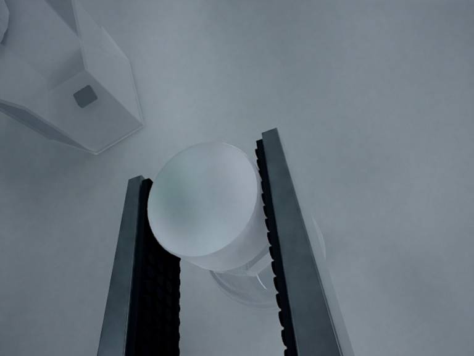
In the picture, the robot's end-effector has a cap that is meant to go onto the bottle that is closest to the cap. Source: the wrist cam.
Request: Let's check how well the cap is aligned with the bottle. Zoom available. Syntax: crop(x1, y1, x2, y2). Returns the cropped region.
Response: crop(130, 130, 320, 320)
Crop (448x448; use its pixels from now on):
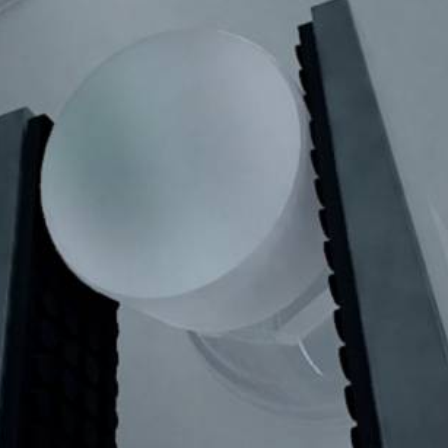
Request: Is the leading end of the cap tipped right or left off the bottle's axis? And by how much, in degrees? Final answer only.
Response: 11° right
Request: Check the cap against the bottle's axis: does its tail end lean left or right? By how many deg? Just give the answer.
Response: 11° left
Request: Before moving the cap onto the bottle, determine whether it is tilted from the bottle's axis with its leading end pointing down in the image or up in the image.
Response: Down
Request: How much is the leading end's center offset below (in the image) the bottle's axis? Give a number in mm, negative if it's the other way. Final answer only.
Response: -3.9
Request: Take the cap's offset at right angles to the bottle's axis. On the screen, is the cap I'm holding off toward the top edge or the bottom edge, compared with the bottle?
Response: top
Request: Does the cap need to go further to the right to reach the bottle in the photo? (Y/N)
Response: Y
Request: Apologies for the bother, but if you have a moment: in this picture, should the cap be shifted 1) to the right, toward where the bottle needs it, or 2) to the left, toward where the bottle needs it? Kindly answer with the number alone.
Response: 1
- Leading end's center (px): [226, 204]
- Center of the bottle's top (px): [247, 240]
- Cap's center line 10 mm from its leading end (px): [195, 180]
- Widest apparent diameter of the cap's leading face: 257 px
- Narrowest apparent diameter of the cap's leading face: 224 px
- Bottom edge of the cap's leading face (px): [218, 333]
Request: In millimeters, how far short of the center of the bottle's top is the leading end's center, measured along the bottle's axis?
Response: Hard to tell when looking along the axis: probably 2 to 16 mm. A side view would help.
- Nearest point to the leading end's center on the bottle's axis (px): [240, 235]
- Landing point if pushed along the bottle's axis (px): [234, 211]
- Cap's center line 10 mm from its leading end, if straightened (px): [211, 191]
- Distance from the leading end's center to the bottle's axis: 4.3 mm
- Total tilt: 14°
